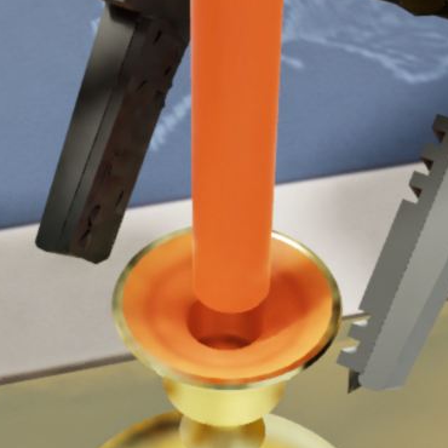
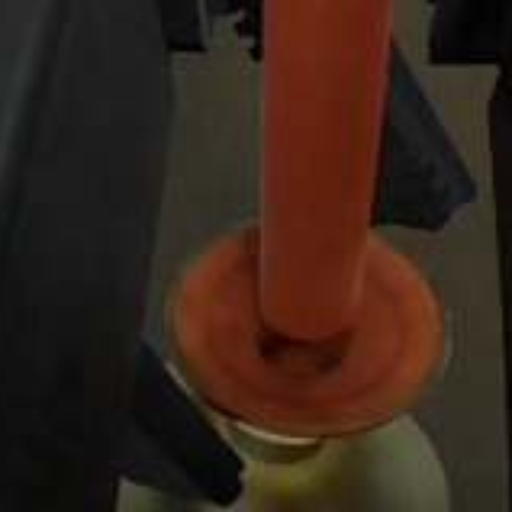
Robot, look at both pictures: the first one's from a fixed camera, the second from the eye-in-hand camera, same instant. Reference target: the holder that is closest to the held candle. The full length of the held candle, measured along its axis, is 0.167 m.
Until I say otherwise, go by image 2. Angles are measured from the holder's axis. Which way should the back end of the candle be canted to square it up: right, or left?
It should be canted right.

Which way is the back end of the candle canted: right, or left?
It's canted left.
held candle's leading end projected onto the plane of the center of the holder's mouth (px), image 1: (230, 297)
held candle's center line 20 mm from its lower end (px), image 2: (315, 210)
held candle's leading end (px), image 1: (231, 290)
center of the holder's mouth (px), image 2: (308, 315)
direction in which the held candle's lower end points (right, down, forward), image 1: [0.03, 0.73, 0.68]
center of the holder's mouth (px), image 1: (226, 297)

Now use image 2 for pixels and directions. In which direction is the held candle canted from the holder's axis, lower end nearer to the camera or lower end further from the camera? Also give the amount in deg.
1° further

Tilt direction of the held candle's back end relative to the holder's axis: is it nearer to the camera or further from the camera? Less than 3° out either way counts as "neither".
neither
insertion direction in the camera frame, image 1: [0.02, 0.66, 0.75]
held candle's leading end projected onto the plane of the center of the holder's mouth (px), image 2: (307, 311)
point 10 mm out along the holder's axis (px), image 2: (320, 272)
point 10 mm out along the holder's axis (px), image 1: (228, 249)
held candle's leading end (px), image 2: (308, 305)

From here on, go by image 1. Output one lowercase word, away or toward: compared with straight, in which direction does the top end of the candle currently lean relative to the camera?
away
